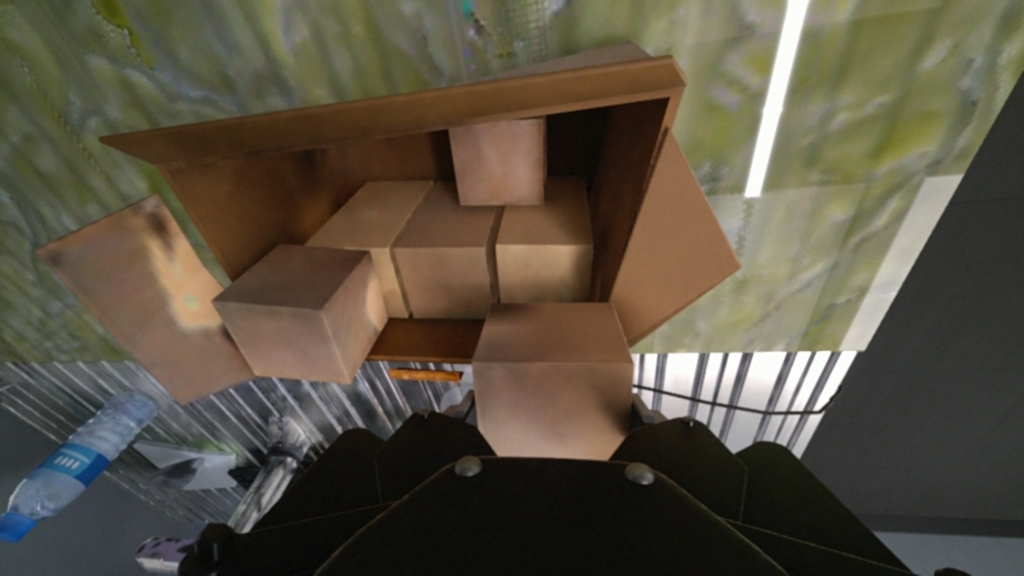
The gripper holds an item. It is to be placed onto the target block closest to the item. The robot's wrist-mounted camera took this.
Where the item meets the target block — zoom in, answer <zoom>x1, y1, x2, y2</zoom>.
<zoom>370, 170, 700, 500</zoom>
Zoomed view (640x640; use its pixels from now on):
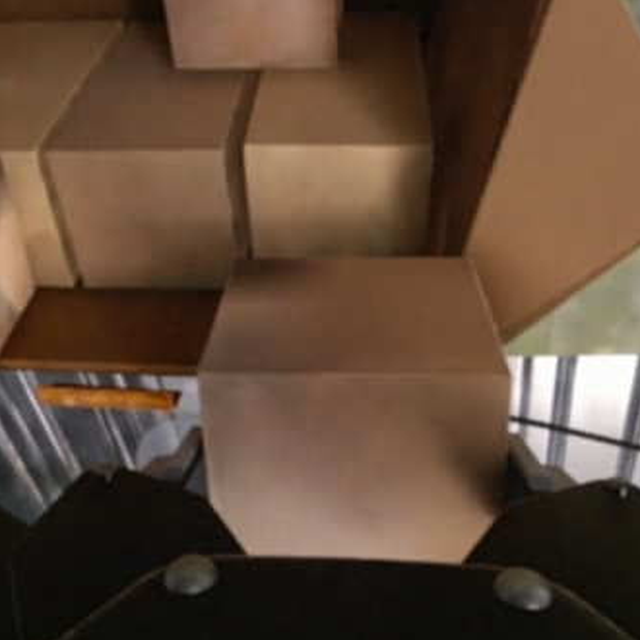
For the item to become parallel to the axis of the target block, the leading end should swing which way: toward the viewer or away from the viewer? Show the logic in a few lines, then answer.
Leading end at (351, 353)
50 mm back along its center line: (352, 478)
If it were straight, that would be at (347, 520)
The difference has a component of 35.3 px toward the viewer
At about 2.67 px/mm, that's 35.3 / 2.67 = 13.2 mm
Its tail end leans asin(13.2 / 50) = 15° that way, so its leading end points away from the viewer
Answer: Toward
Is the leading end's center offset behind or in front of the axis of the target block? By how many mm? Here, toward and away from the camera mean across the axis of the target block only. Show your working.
Leading end at (351, 353), target block at (336, 221)
Gap along the axis ≈ 47.0 mm
Pushed straight on, it lands at (354, 245)
Its miss has a component of 22.6 px away from the viewer
Scale that way ≈ 2.48 px/mm
Offset = 22.6 / 2.48 = 9.1 mm
Answer: Behind, 9.1 mm
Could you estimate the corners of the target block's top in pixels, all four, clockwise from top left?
(243, 144), (432, 146), (418, 291), (254, 285)
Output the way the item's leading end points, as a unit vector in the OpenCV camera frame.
[0.09, -0.38, 0.92]
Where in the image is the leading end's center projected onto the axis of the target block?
(330, 328)
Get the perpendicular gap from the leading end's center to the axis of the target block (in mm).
11.0 mm
